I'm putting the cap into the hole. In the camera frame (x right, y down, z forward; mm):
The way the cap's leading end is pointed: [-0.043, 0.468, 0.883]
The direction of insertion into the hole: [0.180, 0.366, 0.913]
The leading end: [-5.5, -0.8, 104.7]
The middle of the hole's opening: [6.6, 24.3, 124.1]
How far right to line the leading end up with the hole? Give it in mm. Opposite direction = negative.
+7.0
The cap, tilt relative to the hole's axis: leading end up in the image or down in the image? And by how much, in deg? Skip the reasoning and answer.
down, 6°
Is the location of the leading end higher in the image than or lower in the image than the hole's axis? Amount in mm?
higher, 16.1 mm
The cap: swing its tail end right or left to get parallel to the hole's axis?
left
